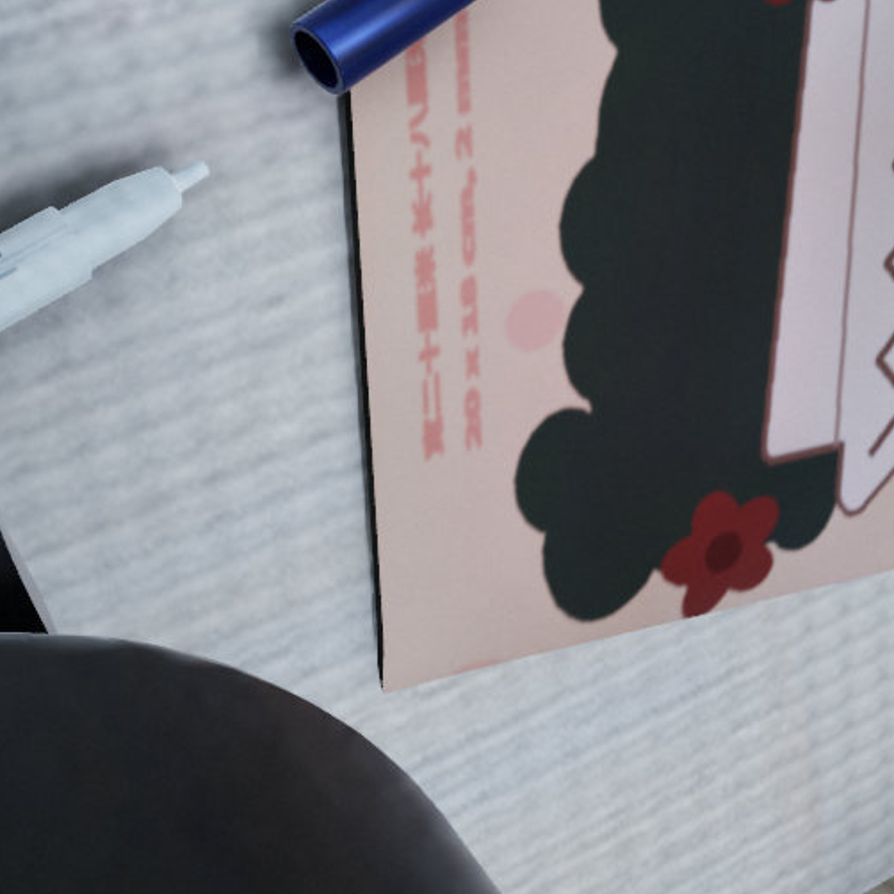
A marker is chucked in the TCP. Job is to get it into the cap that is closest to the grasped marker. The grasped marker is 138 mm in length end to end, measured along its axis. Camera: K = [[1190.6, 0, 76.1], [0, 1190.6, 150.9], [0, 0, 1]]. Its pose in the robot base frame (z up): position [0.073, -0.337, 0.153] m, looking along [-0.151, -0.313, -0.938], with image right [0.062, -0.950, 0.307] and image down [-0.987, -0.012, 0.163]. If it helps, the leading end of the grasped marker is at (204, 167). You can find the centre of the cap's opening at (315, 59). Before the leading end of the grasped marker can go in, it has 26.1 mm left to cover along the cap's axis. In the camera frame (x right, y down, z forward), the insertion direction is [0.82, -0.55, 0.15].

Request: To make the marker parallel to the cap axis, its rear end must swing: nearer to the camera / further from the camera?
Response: further
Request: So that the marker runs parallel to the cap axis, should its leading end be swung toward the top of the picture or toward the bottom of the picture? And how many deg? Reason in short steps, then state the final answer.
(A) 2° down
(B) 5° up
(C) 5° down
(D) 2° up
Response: Leading end at (204, 167)
30 mm back along its center line: (52, 253)
If it were straight, that would be at (58, 266)
The difference has a component of 15.3 px toward the top of the picture
At about 6.07 px/mm, that's 15.3 / 6.07 = 2.5 mm
Its rear end leans asin(2.5 / 30) = 5° that way, so its leading end points toward the bottom of the picture
So: B
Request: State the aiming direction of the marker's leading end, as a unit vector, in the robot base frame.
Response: [0.48, -0.88, -0.01]
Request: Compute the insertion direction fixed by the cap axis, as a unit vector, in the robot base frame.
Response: [0.57, -0.82, 0.03]
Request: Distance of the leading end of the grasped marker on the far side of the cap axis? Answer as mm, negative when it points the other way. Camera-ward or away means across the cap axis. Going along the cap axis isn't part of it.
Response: 2.6
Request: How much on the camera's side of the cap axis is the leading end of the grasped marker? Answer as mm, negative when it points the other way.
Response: -2.6
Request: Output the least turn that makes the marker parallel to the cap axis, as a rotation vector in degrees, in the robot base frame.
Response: [-2, -1, 6]
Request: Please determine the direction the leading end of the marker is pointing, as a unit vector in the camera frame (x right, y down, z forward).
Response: [0.86, -0.47, 0.21]
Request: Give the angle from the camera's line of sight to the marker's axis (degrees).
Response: 73°
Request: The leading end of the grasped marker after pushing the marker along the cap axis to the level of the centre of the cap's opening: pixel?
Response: (326, 84)
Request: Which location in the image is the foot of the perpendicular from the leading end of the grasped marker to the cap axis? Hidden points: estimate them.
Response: (192, 143)
